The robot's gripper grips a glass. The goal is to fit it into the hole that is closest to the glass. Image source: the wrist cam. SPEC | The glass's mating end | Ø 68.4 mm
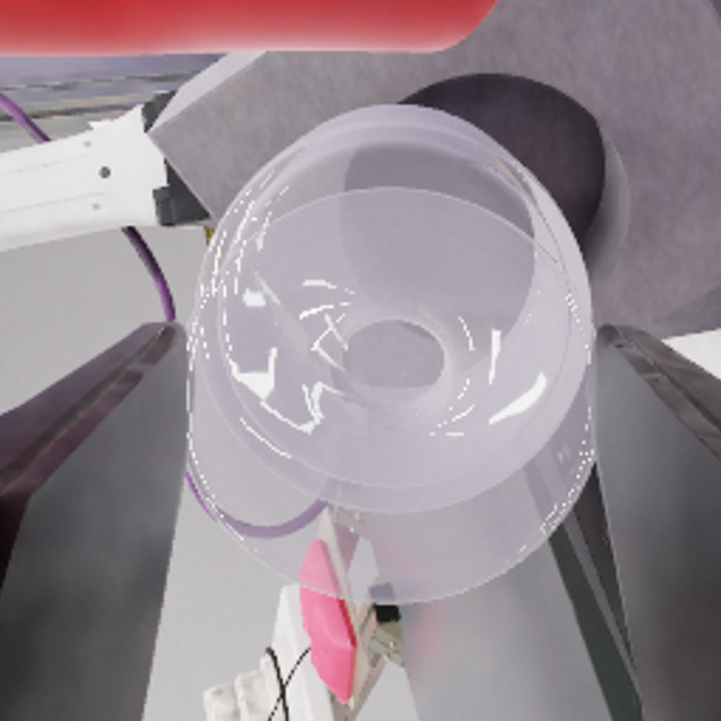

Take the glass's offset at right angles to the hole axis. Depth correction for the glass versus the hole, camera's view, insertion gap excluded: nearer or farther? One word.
farther
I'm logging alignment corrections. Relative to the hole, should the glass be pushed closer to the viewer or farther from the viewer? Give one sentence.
It should be pushed farther from the viewer.
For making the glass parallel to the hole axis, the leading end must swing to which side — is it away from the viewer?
No
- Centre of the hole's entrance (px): (485, 217)
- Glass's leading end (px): (397, 254)
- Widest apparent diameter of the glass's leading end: 298 px
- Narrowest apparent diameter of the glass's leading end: 291 px
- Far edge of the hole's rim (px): (501, 346)
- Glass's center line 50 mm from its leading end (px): (395, 301)
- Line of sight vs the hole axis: 20°
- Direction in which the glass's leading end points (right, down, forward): [-0.04, -0.18, 0.98]
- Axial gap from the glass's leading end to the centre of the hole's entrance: 27 mm
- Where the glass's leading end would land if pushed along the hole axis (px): (396, 214)
